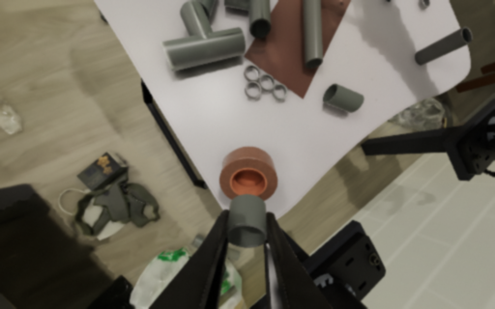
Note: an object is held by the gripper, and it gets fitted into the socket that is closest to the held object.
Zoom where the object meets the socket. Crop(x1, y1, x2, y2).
crop(200, 150, 300, 250)
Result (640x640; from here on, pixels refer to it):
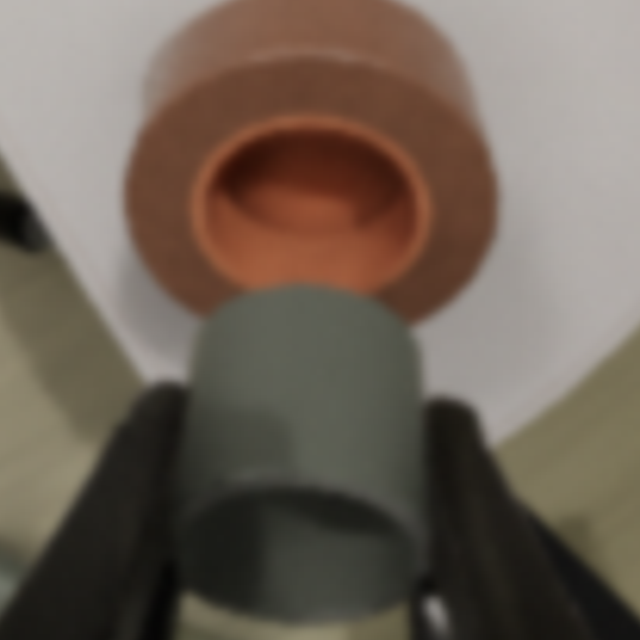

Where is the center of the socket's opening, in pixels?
[310, 216]

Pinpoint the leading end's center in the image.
[306, 362]

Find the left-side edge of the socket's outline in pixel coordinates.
[202, 211]

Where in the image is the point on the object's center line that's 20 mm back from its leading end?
[298, 536]

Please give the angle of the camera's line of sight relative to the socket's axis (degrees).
38°

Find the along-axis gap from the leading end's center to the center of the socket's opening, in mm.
26 mm

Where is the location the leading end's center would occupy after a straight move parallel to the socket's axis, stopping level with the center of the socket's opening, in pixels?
[311, 216]

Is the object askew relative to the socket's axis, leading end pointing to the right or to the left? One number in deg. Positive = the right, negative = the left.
0

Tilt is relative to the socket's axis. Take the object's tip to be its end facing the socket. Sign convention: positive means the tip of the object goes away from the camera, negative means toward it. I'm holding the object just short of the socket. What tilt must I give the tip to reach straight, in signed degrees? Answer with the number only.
5

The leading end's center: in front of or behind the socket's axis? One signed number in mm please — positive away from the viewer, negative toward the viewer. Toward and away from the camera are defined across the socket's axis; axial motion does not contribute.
0
